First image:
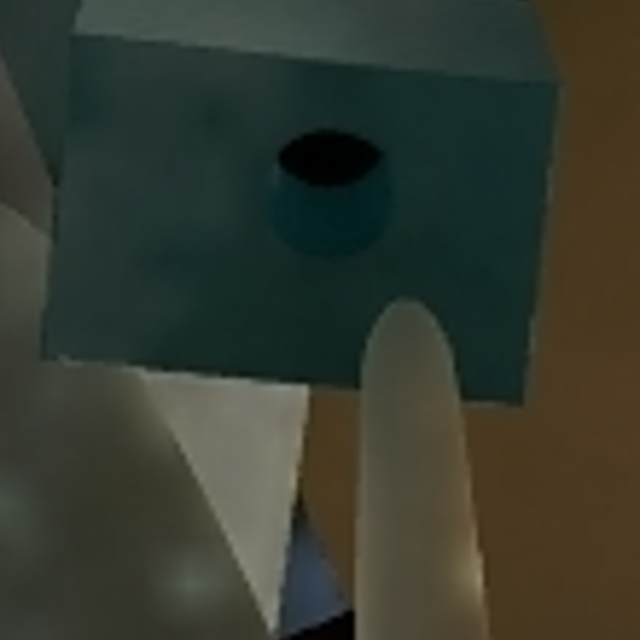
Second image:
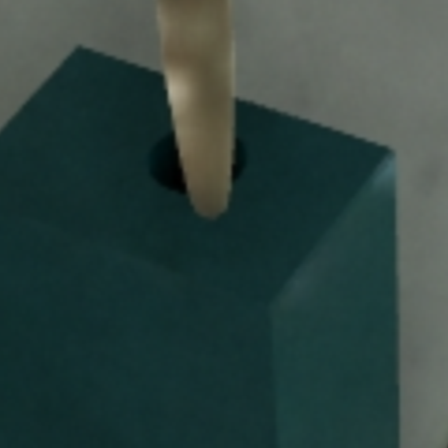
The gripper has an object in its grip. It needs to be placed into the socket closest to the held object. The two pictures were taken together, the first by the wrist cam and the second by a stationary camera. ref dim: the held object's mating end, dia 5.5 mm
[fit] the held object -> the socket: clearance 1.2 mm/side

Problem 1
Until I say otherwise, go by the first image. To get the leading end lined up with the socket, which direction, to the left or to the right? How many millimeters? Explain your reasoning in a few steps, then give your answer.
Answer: Leading end at x=405, y=319, socket at x=329, y=195
Gap along the axis ≈ 2.2 mm
Pushed straight in, it lands at x=404, y=313
Its miss has a component of 74.2 px to the right
Scale that way ≈ 16.46 px/mm
Offset = 74.2 / 16.46 = 4.5 mm
=> Left, 4.5 mm
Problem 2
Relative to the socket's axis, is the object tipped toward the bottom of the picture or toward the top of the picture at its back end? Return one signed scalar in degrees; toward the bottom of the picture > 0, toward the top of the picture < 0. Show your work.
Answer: Leading end at x=405, y=319
50 mm back along its center line: x=414, y=482
If it were straight, that would be at x=423, y=488
The difference has a component of 6.6 px toward the top of the picture
At about 19.15 px/mm, that's 6.6 / 19.15 = 0.3 mm
Its back end leans asin(0.3 / 50) = 0° that way
=> 0
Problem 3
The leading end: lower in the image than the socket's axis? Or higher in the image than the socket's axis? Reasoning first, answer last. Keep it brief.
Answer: Leading end at x=405, y=319, socket at x=329, y=195
Gap along the axis ≈ 2.2 mm
Pushed straight in, it lands at x=404, y=313
Its miss has a component of 118.6 px toward the bottom of the picture
Scale that way ≈ 16.24 px/mm
Offset = 118.6 / 16.24 = 7.3 mm
=> Lower
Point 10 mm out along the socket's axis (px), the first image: x=330, y=220
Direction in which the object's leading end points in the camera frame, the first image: [-0.05, -0.18, 0.98]
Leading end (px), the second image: x=211, y=211
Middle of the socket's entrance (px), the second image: x=197, y=159
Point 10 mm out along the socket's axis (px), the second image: x=189, y=62
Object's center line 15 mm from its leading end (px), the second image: x=198, y=59
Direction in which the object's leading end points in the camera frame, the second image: [0.12, 0.72, 0.69]
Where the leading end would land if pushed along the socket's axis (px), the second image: x=212, y=232
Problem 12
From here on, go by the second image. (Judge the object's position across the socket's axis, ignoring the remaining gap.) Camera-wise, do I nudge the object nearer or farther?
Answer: farther
